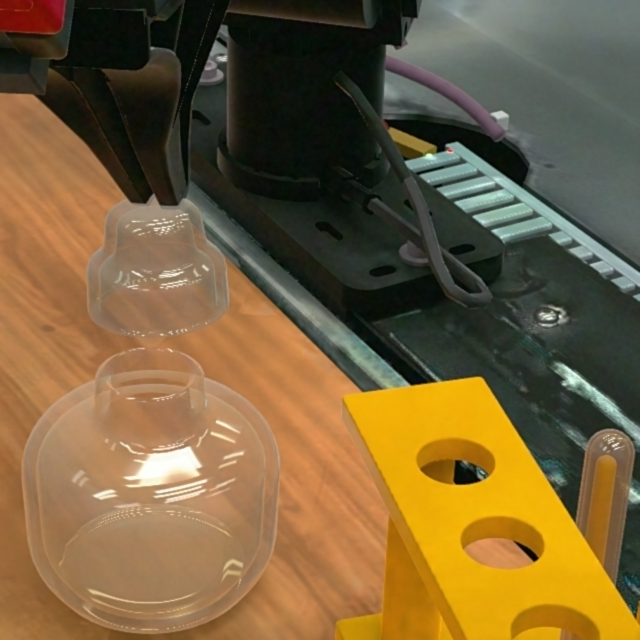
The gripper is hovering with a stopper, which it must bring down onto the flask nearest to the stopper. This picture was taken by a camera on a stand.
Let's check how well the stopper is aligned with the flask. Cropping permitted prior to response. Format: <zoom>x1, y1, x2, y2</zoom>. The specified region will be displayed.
<zoom>10, 220, 290, 500</zoom>
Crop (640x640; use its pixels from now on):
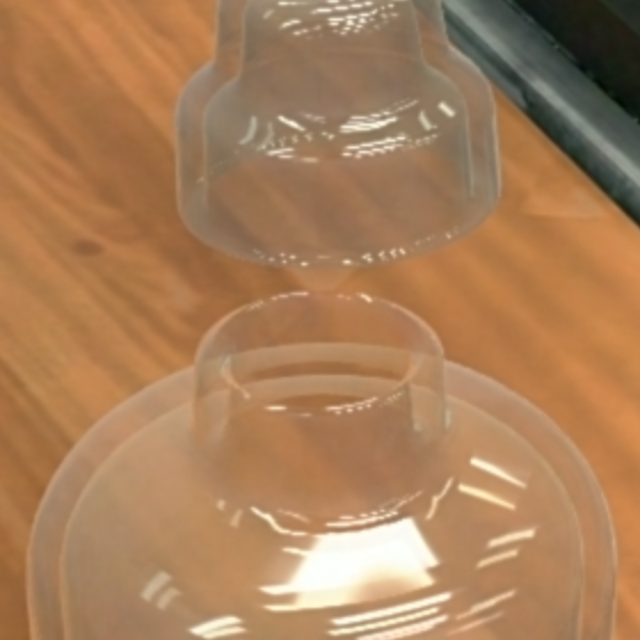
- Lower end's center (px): [340, 201]
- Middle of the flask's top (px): [319, 348]
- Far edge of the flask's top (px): [318, 283]
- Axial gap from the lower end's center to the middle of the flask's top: 0.0209 m
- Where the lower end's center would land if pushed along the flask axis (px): [342, 345]
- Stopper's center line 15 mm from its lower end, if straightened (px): [338, 94]
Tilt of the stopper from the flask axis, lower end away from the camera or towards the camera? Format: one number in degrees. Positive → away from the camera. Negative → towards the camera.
-6
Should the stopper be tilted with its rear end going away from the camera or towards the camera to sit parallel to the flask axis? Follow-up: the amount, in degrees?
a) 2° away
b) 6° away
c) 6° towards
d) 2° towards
c
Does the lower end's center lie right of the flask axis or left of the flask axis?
Right
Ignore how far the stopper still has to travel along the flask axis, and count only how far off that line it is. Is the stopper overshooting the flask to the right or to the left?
right
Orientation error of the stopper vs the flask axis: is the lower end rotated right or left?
Right
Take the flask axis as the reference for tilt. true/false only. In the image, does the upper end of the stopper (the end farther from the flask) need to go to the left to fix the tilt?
false
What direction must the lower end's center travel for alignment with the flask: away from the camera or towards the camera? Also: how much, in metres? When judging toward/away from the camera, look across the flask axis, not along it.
0.0006 m towards
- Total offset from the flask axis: 0.0029 m
